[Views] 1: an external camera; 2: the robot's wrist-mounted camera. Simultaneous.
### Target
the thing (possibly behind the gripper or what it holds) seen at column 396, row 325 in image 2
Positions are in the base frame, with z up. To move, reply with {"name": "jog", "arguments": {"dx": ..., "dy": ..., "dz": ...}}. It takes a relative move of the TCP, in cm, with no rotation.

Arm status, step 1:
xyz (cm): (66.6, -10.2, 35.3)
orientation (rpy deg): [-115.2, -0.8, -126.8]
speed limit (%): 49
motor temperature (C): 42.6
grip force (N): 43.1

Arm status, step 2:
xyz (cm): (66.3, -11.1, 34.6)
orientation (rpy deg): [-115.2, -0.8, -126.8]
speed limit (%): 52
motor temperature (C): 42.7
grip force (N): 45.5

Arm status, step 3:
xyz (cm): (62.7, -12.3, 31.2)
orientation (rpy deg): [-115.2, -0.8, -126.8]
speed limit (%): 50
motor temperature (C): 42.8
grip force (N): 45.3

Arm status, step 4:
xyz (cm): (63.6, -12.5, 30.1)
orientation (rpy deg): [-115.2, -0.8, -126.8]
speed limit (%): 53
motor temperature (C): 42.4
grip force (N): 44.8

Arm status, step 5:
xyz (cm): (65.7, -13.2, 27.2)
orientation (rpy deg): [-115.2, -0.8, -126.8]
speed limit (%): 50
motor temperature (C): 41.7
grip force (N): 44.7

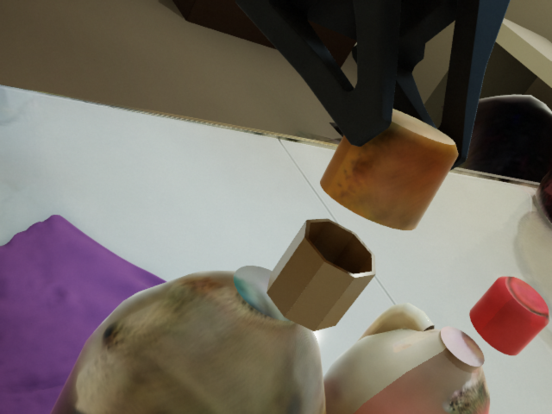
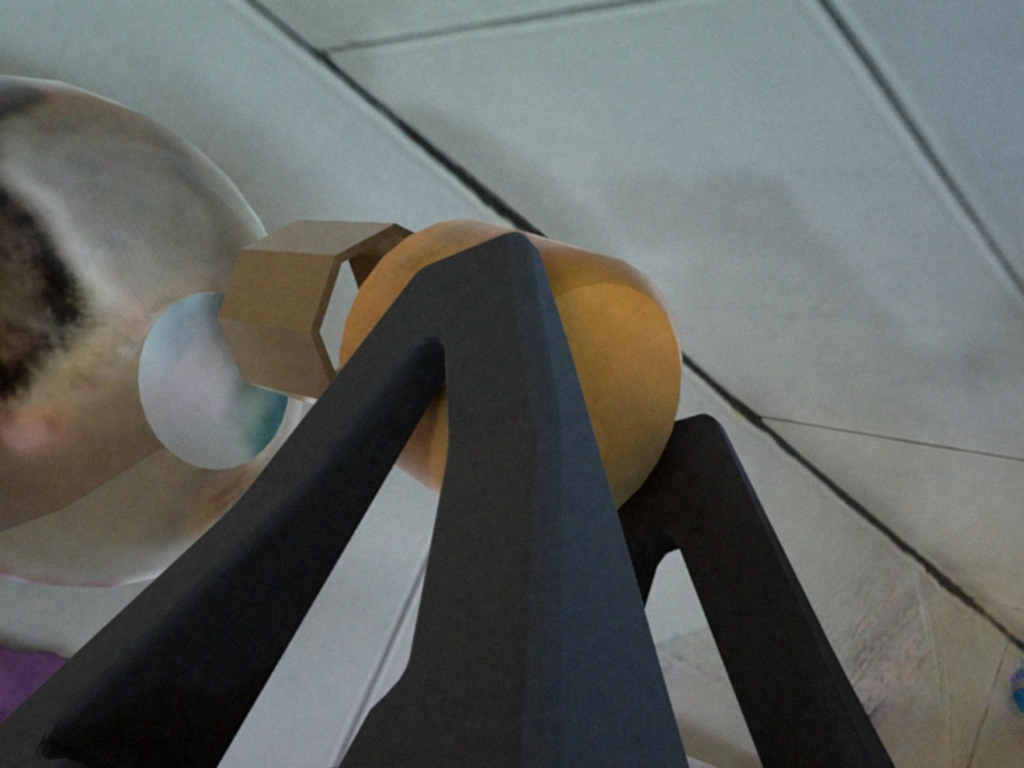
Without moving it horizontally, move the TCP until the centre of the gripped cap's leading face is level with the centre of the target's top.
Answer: {"name": "jog", "arguments": {"dx": 0.0, "dy": 0.0, "dz": -1.7}}
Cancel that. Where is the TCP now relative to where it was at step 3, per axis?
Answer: (3.0, -0.9, -4.0)
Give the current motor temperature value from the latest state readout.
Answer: 41.7 C
